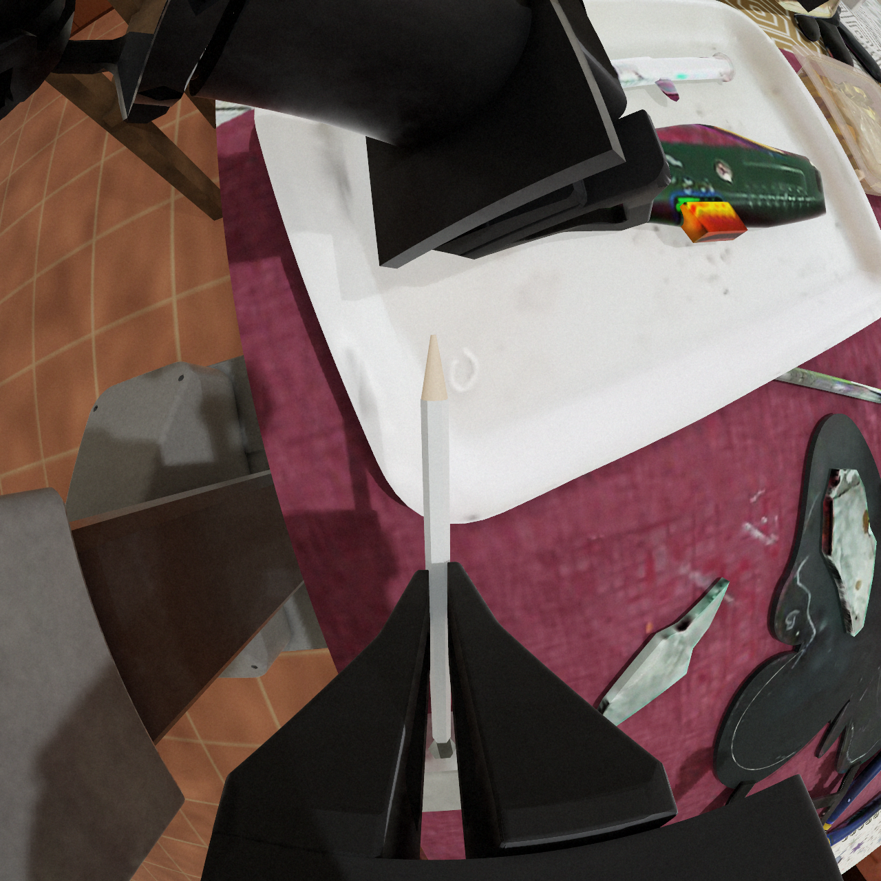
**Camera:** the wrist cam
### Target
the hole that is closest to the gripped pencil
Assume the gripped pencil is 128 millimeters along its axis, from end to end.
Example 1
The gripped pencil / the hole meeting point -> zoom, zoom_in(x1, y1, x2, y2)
zoom_in(400, 670, 500, 770)
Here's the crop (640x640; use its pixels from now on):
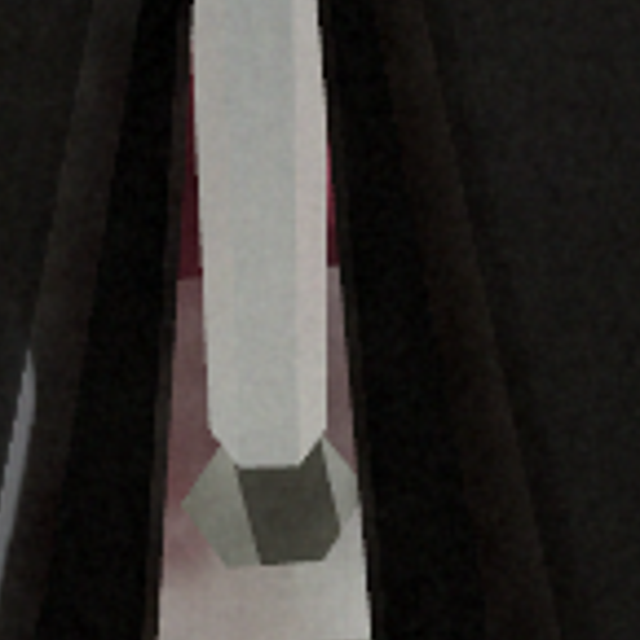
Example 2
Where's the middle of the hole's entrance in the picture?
[273, 497]
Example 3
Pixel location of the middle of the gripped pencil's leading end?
[268, 428]
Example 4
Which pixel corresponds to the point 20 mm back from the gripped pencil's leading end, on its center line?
[262, 202]
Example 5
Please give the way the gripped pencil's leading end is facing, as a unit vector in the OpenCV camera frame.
[0.02, 0.97, 0.26]
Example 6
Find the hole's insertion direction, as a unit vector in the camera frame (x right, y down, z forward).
[0.13, 0.95, 0.27]
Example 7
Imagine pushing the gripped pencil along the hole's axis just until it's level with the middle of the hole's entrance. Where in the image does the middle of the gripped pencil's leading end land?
[283, 489]
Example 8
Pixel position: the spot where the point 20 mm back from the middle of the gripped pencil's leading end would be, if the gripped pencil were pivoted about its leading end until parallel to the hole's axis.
[215, 208]
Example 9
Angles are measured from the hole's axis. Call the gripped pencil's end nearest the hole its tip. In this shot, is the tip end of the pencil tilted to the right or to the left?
It's tilted to the left.
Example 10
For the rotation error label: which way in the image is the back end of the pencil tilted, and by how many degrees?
Right, 7°
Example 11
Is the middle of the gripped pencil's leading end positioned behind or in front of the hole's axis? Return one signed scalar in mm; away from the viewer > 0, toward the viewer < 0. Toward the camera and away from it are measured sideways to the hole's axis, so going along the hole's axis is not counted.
0.4
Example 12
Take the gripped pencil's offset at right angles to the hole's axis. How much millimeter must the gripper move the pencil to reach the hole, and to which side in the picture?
0.6 mm to the left
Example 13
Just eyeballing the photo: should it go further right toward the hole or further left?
It should go further left.
